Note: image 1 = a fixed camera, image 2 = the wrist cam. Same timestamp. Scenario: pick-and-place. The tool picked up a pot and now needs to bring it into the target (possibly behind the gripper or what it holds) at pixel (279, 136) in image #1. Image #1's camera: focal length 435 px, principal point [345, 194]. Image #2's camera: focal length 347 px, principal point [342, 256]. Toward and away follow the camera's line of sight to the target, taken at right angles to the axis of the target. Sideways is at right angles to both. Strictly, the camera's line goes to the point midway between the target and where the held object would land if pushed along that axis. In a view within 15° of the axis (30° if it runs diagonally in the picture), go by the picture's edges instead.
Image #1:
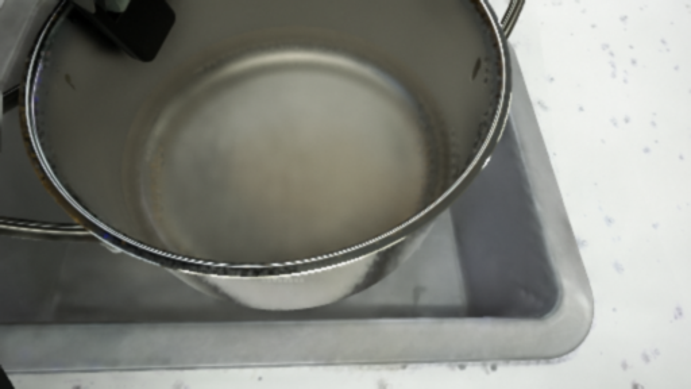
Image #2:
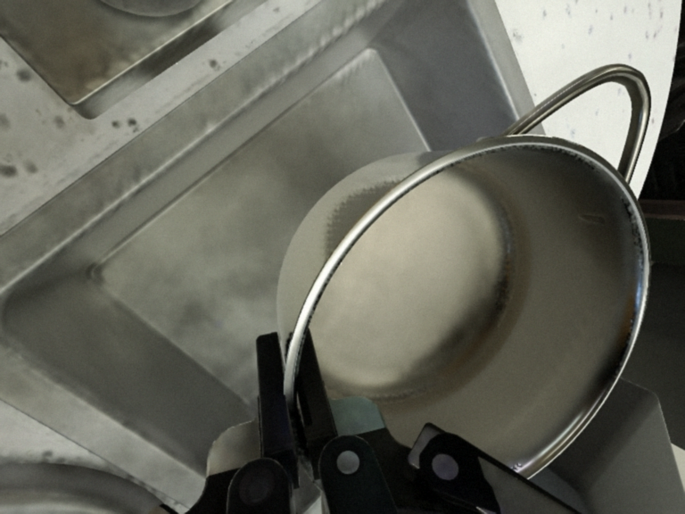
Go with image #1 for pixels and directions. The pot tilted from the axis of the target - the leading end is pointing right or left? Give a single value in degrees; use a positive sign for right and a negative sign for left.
8
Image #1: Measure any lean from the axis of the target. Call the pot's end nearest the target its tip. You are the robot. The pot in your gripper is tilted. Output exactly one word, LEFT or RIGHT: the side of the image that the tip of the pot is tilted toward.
RIGHT
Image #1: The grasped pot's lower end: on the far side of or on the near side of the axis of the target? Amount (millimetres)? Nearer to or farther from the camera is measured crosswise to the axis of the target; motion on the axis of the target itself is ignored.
Near side, 19.1 mm
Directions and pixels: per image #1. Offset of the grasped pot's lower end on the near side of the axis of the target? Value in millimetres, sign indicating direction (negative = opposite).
19.1
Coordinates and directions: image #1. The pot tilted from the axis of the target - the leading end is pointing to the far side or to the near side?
Far side
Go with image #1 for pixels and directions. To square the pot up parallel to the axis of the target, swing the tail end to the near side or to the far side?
Far side
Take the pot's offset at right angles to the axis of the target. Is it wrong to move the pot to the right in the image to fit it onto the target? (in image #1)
Yes
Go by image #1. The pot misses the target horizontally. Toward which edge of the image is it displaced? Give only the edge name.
right
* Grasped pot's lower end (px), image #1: [293, 163]
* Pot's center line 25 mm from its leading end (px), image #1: [286, 125]
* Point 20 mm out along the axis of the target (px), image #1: [281, 105]
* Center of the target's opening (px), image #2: [362, 259]
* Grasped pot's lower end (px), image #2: [401, 284]
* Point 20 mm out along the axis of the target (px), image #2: [385, 268]
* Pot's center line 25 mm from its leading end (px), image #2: [430, 307]
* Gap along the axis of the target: 8.3 mm
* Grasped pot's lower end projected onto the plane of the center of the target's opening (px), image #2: [392, 280]
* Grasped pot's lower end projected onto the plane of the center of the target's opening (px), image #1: [292, 174]
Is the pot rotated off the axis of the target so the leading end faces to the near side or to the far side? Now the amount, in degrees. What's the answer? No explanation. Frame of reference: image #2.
Far side, 2°
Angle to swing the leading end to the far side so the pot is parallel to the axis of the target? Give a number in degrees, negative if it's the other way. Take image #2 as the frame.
-2
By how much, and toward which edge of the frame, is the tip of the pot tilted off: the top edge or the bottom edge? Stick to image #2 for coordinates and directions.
8° toward the top edge
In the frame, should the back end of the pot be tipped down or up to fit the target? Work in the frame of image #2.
up
